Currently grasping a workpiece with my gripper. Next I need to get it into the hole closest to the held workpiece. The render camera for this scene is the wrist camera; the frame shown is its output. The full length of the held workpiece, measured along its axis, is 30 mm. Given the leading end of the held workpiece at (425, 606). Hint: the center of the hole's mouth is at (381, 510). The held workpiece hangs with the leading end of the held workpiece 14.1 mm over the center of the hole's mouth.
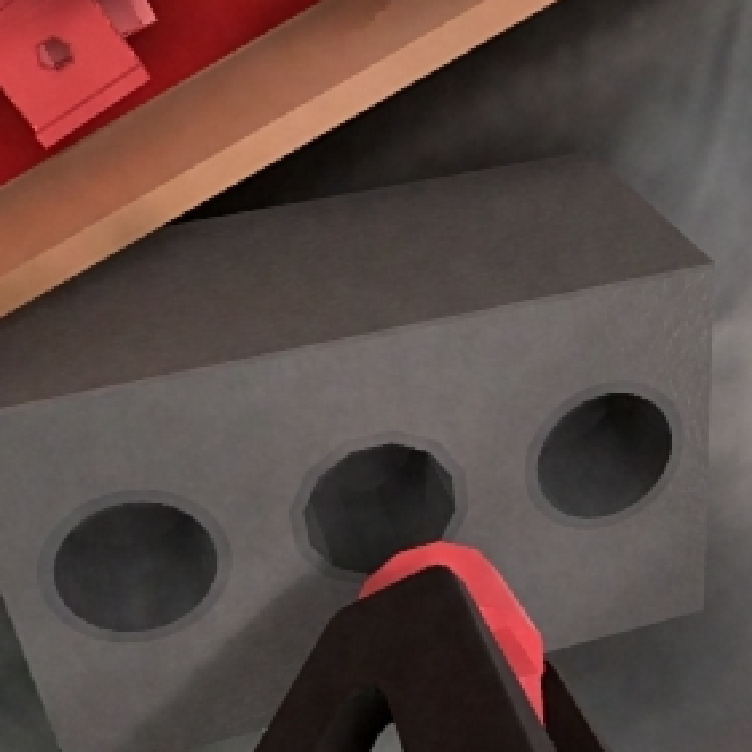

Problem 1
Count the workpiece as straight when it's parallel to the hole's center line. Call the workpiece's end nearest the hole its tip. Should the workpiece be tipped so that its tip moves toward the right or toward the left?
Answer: Its tip should move toward the right.
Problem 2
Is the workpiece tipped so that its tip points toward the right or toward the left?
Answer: Its tip points toward the left.
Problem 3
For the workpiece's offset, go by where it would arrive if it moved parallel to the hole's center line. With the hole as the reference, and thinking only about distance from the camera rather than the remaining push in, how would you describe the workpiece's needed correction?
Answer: Closer to the camera
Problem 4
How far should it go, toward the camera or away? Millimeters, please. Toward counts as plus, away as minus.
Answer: +4.0 mm
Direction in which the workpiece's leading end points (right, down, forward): [-0.38, -0.48, 0.79]
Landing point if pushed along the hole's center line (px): (394, 534)
